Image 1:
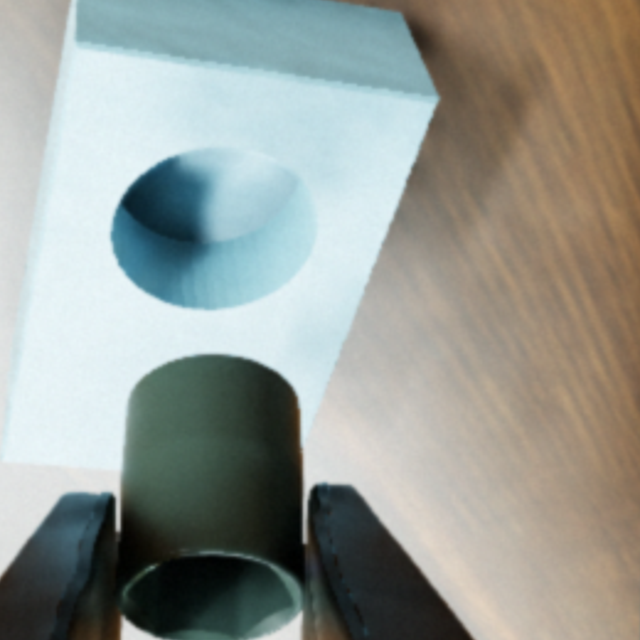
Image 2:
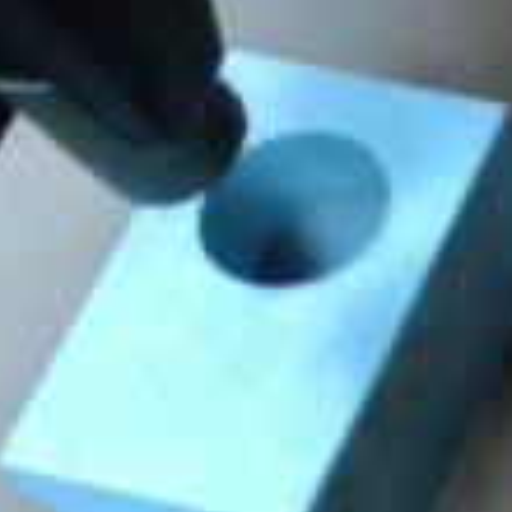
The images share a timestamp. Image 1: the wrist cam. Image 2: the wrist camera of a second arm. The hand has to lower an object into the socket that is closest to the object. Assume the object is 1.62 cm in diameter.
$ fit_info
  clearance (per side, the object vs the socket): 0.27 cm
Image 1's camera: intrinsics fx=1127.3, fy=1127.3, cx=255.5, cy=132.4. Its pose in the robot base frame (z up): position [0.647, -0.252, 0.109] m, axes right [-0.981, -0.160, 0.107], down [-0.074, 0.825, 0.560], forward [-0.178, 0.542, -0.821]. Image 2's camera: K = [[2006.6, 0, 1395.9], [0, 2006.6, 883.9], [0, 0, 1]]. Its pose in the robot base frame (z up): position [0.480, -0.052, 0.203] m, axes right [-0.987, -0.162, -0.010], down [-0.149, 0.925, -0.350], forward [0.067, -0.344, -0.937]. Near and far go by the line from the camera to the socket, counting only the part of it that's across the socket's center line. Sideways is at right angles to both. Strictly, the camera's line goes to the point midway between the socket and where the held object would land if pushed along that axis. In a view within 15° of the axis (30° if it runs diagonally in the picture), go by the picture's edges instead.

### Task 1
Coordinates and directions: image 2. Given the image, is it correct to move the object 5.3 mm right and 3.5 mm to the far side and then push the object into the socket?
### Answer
No. Tilt the object's back end 7° right, pivoting on its leading end. Then make that move, and slide it straight in.
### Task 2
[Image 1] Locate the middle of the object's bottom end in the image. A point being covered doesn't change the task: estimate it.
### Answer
[213, 405]
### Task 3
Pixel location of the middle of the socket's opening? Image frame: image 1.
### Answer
[215, 232]
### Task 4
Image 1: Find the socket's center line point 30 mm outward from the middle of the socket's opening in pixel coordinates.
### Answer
[244, 465]
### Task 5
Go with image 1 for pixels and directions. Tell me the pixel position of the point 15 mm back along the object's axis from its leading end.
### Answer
[211, 554]
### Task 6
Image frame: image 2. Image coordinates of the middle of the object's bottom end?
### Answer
[176, 142]
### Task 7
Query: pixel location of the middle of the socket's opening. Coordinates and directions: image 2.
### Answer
[294, 208]
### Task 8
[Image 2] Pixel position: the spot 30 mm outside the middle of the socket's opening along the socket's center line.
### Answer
[135, 6]
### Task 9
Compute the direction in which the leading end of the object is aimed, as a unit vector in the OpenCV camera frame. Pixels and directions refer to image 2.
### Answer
[0.10, 0.26, 0.96]
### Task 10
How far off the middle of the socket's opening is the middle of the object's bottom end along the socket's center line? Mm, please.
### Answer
17.8 mm
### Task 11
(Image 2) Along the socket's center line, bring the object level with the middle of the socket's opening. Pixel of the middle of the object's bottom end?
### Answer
[268, 253]
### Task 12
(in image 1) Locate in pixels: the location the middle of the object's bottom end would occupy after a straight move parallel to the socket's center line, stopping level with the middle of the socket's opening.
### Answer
[200, 278]
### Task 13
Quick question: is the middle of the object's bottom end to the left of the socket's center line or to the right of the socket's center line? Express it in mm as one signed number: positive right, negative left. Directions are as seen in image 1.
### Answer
-2.1
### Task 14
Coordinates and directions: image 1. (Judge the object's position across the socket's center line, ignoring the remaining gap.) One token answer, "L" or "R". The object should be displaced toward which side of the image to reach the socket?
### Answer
R
